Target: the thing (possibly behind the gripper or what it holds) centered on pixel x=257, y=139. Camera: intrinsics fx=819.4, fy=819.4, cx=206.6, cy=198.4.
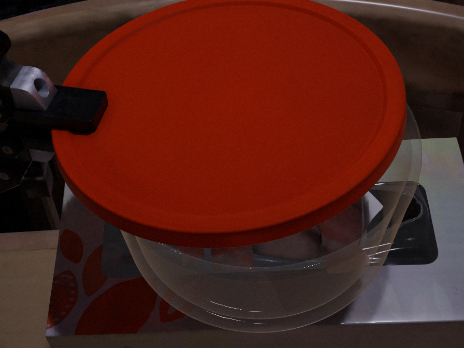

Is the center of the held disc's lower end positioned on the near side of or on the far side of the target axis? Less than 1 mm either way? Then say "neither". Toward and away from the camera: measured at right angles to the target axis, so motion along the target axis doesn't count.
far side

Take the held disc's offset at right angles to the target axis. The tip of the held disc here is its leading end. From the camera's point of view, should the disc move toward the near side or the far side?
Toward the near side.

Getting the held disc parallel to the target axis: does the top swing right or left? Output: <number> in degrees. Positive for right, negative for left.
4

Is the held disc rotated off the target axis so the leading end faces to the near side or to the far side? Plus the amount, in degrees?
3° to the near side

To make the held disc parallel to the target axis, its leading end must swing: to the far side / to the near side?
far side
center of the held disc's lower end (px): (226, 111)
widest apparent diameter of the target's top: 326 px
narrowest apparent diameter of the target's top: 241 px
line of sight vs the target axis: 43°
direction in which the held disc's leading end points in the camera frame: [0.12, 0.66, 0.74]
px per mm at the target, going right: 2.1
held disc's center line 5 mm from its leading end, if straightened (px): (226, 103)
